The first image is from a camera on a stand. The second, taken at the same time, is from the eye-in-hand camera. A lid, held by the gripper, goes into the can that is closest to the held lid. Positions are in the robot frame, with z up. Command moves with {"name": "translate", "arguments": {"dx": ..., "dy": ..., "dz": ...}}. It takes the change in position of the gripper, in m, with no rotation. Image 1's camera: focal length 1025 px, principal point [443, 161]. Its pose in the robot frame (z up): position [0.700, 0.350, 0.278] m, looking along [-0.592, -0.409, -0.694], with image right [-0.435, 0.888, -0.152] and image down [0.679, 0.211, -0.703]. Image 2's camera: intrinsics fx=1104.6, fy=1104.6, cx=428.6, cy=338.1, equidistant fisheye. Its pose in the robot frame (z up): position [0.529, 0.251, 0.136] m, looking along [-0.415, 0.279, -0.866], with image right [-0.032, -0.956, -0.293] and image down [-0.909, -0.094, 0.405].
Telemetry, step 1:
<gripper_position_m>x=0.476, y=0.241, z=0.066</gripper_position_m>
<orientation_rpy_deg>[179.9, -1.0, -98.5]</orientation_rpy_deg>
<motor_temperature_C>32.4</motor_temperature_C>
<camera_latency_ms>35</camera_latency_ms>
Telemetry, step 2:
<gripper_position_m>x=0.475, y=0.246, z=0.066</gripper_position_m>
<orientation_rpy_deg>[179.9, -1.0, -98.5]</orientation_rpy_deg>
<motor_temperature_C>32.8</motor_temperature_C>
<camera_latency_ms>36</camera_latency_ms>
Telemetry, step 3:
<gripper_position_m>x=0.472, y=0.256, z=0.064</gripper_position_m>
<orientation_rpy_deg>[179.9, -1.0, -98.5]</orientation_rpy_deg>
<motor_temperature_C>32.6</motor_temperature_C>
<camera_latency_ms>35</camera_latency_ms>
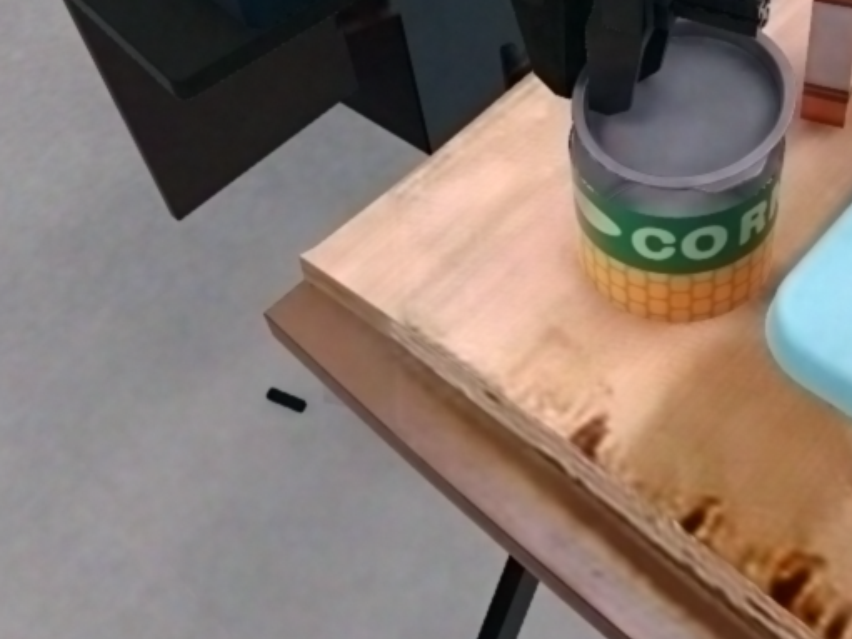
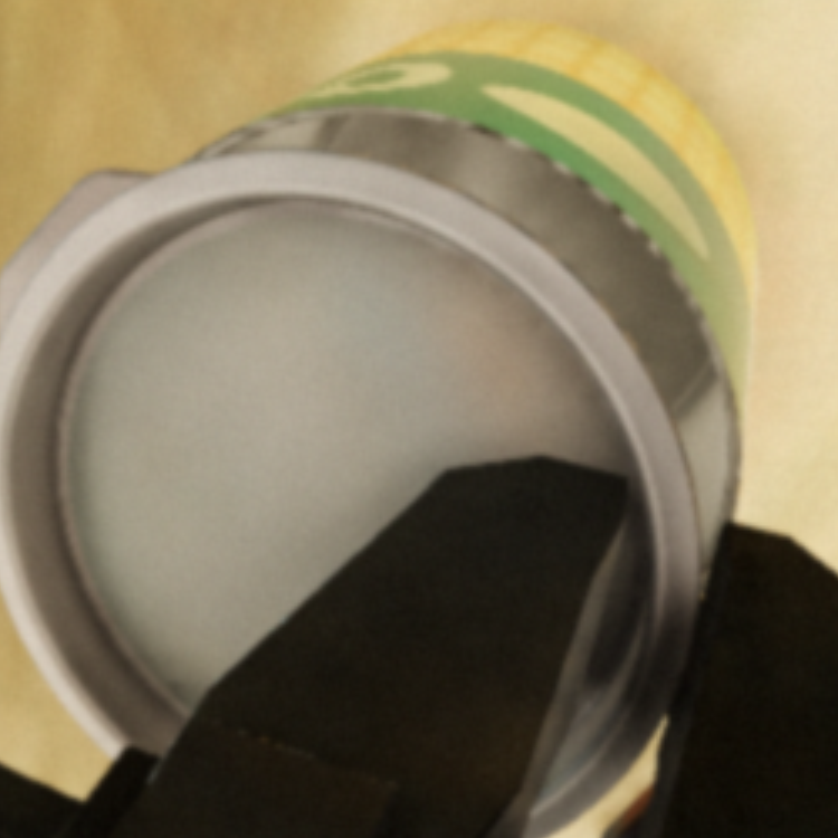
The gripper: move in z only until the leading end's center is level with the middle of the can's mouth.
{"name": "translate", "arguments": {"dx": 0.000, "dy": 0.000, "dz": -0.012}}
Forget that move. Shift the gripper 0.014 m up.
{"name": "translate", "arguments": {"dx": 0.000, "dy": 0.000, "dz": 0.014}}
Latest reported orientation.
[179.9, -1.0, -98.5]
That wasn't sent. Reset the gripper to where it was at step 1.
{"name": "translate", "arguments": {"dx": 0.004, "dy": -0.015, "dz": 0.002}}
